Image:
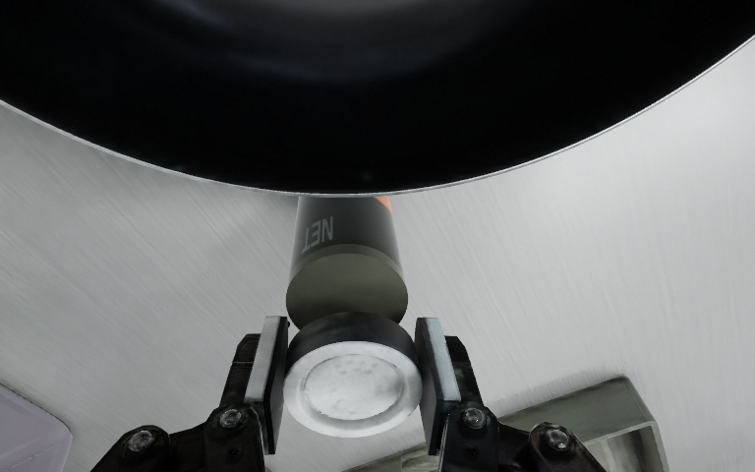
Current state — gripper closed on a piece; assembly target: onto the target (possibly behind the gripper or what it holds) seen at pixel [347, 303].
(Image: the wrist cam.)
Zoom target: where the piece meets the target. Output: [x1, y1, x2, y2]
[220, 200, 450, 430]
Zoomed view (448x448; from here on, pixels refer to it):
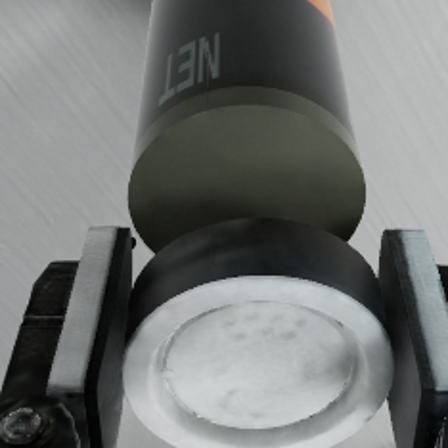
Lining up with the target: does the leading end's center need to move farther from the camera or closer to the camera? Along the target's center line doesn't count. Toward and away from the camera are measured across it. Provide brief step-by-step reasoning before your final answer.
Leading end at (256, 314), target at (247, 201)
Gap along the axis ≈ 17.4 mm
Pushed straight on, it lands at (255, 238)
Its miss has a component of 36.7 px farther from the camera
Scale that way ≈ 4.34 px/mm
Offset = 36.7 / 4.34 = 8.5 mm
So: closer
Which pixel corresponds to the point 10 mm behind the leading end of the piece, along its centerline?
(258, 364)
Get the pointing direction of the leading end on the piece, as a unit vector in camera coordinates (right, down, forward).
[-0.06, -0.54, 0.84]
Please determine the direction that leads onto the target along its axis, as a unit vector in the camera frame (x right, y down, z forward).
[-0.06, -0.55, 0.83]
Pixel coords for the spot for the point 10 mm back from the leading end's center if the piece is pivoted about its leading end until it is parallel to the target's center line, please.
(258, 364)
